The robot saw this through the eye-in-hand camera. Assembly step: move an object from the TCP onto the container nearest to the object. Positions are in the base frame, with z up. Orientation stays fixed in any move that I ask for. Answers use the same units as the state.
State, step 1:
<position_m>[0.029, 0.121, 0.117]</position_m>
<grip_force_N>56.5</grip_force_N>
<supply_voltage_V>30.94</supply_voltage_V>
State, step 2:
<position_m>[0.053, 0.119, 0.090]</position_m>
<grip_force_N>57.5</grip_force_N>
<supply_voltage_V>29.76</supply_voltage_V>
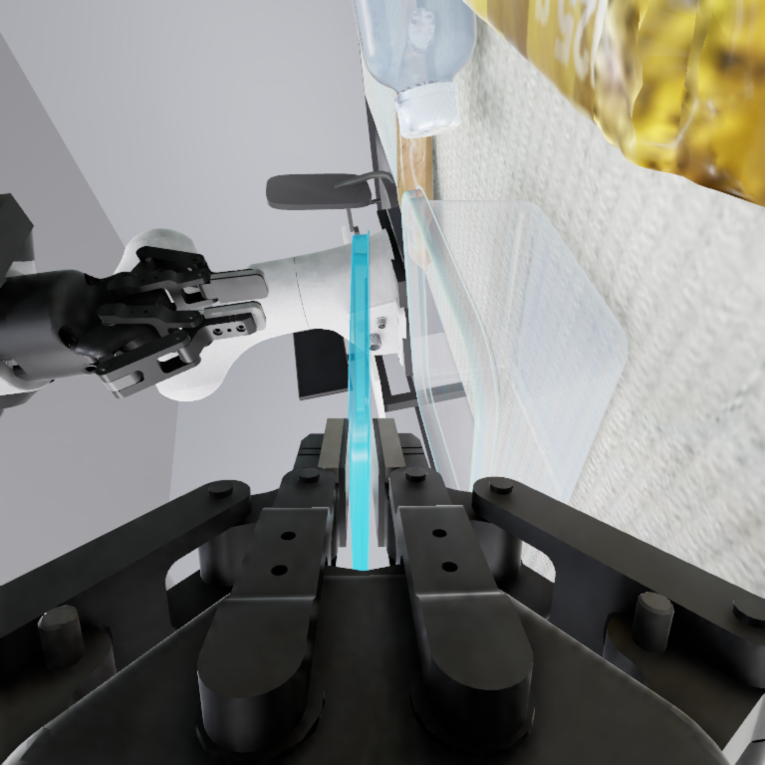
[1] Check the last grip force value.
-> 57.5 N
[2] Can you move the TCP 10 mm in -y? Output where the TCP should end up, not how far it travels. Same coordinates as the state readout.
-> [0.053, 0.109, 0.090]
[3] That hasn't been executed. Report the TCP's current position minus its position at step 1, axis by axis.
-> [0.024, -0.002, -0.027]
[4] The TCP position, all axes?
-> [0.053, 0.119, 0.090]
